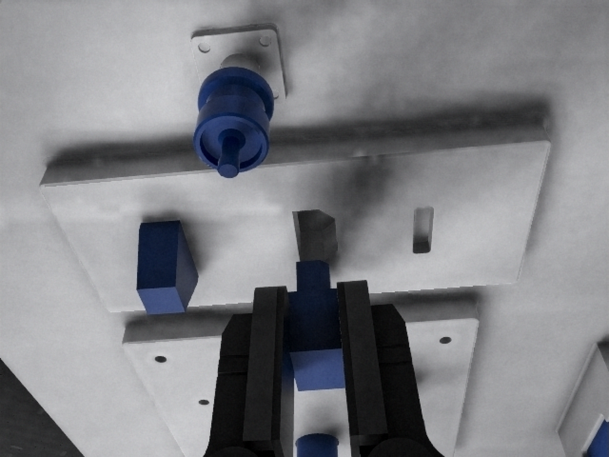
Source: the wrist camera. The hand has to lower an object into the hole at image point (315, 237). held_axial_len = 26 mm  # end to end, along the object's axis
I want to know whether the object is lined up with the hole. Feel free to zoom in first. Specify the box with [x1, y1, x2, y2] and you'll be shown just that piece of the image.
[140, 187, 410, 457]
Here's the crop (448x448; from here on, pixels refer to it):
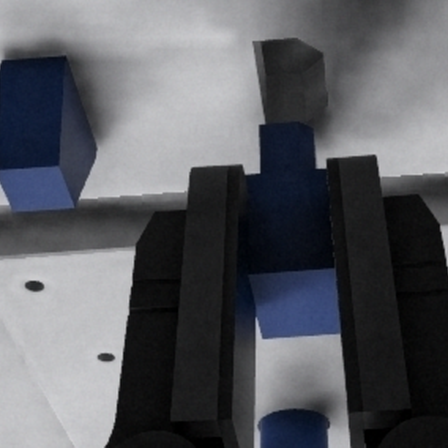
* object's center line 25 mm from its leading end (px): (297, 300)
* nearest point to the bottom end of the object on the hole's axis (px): (292, 108)
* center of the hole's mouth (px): (291, 84)
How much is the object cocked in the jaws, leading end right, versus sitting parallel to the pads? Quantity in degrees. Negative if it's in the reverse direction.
0
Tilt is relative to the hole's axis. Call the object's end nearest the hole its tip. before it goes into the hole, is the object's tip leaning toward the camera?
yes
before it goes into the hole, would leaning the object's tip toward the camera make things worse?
yes
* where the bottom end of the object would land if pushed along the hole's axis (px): (289, 129)
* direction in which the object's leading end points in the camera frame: [-0.03, -0.78, 0.63]
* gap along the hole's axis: 5 mm
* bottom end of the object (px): (290, 152)
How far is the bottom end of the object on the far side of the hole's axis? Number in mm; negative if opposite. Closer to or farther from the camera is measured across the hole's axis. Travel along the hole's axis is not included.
10
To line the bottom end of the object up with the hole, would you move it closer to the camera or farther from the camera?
closer
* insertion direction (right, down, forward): [-0.01, -0.71, 0.70]
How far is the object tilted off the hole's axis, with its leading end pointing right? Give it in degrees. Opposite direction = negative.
-1
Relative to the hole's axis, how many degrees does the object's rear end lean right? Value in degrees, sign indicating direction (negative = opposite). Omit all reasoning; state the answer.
1
